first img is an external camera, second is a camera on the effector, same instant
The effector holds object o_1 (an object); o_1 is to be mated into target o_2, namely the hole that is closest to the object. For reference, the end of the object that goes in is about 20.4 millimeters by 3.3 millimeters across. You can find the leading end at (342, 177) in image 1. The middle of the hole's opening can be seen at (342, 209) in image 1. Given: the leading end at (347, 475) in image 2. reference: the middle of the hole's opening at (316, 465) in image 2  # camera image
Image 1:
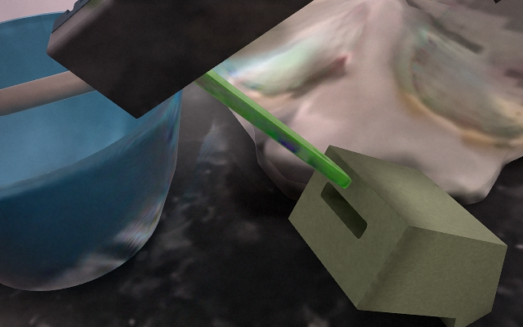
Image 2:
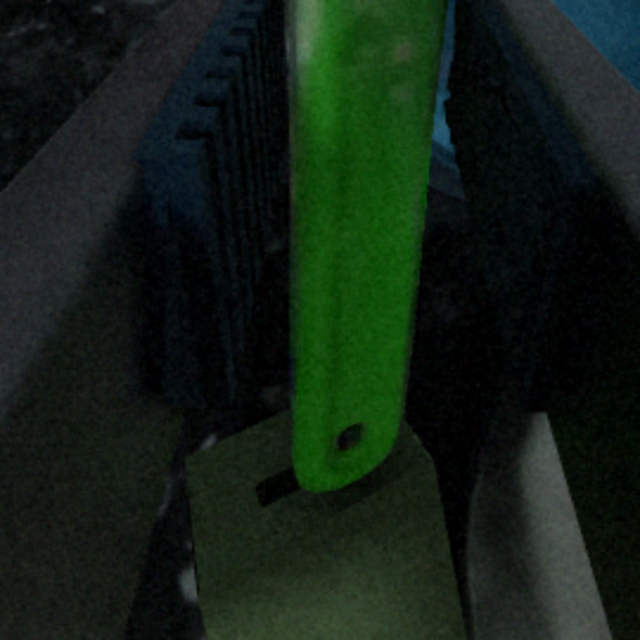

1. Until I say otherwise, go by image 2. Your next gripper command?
Tilt the object's rear end 10° left and 14° away from the camera, pivoting on its leading end. Twist it 3° clockwise, as seen from its rear end. Move the object 5.0 mm left and 7.2 mm away from the camera. Then push it straight in.
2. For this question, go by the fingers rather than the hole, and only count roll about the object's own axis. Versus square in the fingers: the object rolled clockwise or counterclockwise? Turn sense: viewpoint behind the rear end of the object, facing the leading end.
counterclockwise
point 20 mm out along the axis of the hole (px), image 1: (288, 197)
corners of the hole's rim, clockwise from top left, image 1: (327, 180), (368, 224), (359, 240), (319, 195)
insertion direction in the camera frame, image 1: [0.80, 0.19, 0.57]
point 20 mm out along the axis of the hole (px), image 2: (295, 368)
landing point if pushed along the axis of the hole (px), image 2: (350, 489)
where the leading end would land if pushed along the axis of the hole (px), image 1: (349, 179)
